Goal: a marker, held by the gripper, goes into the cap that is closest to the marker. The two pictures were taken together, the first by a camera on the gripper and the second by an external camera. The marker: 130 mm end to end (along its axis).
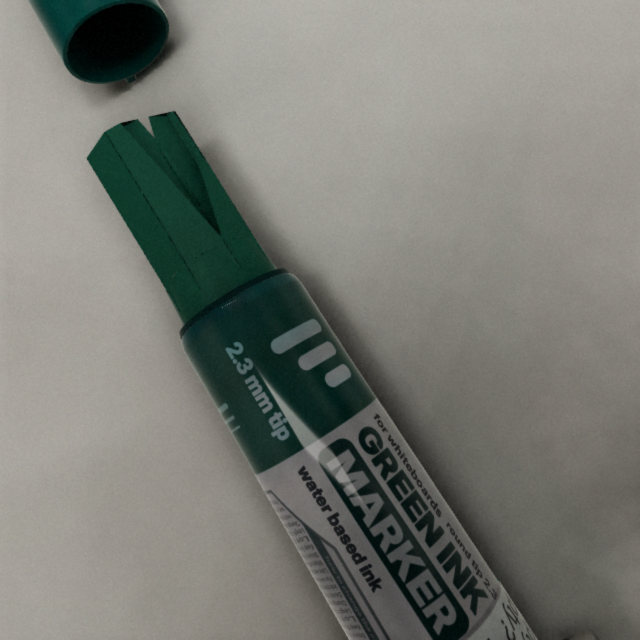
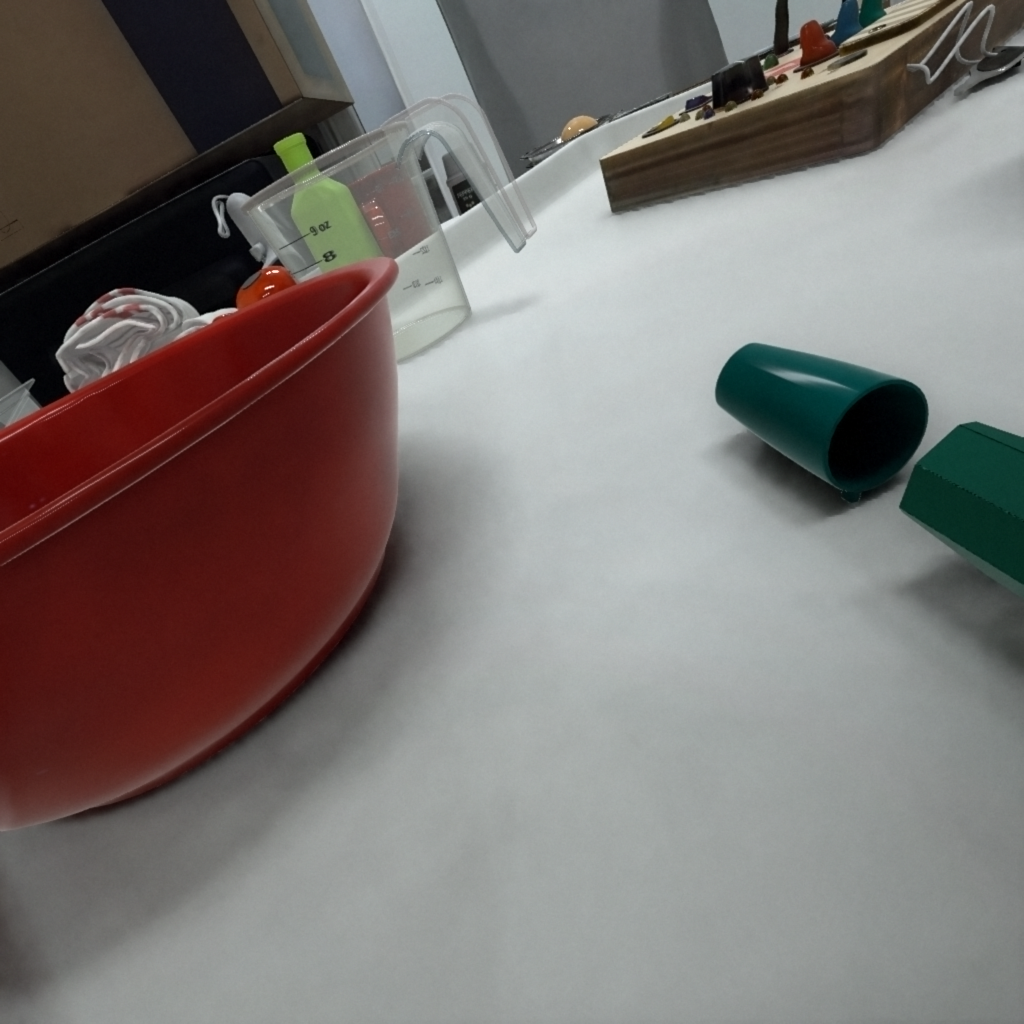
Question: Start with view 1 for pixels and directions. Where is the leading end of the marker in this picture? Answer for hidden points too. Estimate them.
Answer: (135,142)
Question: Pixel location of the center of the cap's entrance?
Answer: (117,44)
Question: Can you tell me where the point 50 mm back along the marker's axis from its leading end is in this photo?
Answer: (311,428)
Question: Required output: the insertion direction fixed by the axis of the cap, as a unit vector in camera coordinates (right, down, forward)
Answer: [-0.51, -0.85, 0.14]
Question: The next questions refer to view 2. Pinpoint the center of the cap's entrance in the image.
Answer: (875,438)
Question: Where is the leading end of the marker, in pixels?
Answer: (956,475)
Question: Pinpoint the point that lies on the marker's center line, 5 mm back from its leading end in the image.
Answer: (995,495)
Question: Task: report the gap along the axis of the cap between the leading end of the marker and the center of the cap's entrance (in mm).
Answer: 17.6 mm
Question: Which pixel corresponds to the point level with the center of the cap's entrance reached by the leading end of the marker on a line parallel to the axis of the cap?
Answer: (849,427)
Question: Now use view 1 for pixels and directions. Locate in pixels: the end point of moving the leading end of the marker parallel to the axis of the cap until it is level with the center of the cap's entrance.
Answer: (81,50)
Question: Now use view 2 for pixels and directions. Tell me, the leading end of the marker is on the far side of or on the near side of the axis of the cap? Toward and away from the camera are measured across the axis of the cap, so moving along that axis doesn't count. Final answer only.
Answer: Near side
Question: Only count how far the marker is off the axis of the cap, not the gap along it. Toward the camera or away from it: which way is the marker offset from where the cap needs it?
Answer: Toward
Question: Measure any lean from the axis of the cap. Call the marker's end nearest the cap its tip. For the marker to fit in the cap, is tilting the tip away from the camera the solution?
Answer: Yes
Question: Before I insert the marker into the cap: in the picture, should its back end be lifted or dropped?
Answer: Lifted
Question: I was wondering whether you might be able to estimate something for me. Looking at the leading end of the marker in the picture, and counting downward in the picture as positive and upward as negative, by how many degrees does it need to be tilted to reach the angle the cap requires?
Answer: +2°
